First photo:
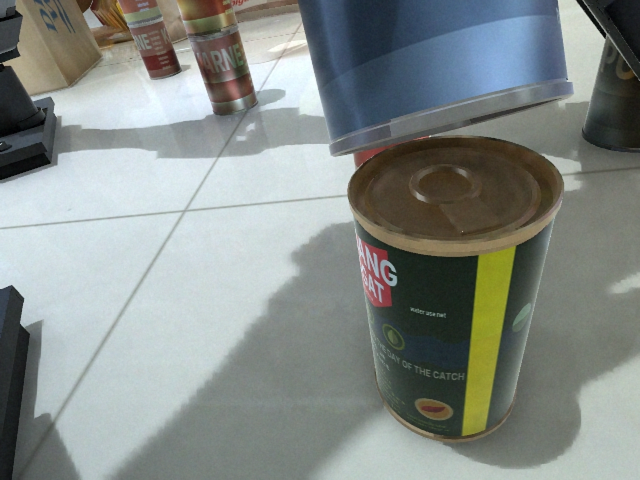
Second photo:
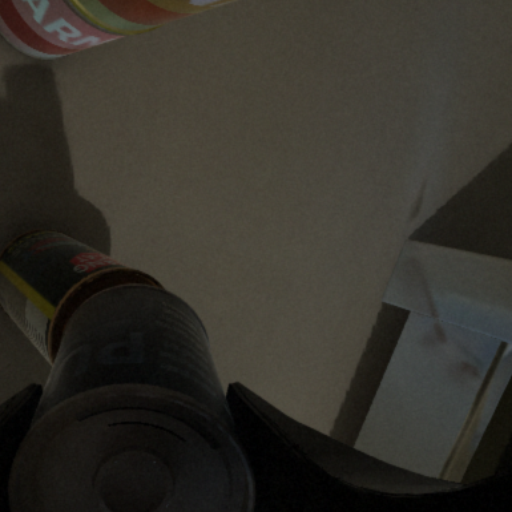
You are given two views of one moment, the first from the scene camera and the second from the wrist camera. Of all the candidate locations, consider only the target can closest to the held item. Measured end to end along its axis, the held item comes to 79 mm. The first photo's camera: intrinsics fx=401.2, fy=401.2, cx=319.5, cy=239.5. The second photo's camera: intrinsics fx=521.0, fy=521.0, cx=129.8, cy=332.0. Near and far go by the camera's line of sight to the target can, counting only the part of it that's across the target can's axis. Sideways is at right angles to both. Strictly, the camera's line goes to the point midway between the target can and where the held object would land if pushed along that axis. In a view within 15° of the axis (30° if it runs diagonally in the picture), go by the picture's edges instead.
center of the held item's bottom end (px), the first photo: (441, 130)
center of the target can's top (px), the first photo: (447, 178)
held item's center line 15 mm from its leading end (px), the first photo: (429, 65)
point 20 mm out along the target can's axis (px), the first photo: (450, 102)
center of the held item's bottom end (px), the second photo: (134, 355)
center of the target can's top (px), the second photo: (116, 336)
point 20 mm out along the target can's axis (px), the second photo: (141, 356)
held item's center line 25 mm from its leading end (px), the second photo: (133, 387)
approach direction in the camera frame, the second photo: [-0.45, -0.33, 0.83]
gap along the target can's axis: 14.1 mm
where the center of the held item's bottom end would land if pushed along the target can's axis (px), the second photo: (117, 342)
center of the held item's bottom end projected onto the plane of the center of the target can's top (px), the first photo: (440, 181)
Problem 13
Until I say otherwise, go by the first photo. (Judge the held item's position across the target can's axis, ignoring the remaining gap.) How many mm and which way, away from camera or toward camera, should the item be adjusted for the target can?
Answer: 1.5 mm away from the camera.
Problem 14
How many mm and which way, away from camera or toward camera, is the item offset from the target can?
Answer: 1.5 mm toward the camera.
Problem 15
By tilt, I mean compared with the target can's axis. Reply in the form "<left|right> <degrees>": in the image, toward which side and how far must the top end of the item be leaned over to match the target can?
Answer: right 11
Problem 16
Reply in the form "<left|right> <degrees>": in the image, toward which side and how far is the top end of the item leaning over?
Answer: left 11
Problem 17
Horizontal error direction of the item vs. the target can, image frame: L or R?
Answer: L
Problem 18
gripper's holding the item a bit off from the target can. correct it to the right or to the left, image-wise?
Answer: to the right
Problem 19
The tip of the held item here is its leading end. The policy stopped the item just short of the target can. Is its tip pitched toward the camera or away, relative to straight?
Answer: Its tip is pitched toward the camera.
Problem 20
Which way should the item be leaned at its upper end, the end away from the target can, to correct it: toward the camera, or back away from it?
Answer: Toward the camera
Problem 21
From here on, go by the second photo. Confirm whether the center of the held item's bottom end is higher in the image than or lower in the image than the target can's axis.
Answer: lower
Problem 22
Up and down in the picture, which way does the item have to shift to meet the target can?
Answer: Up
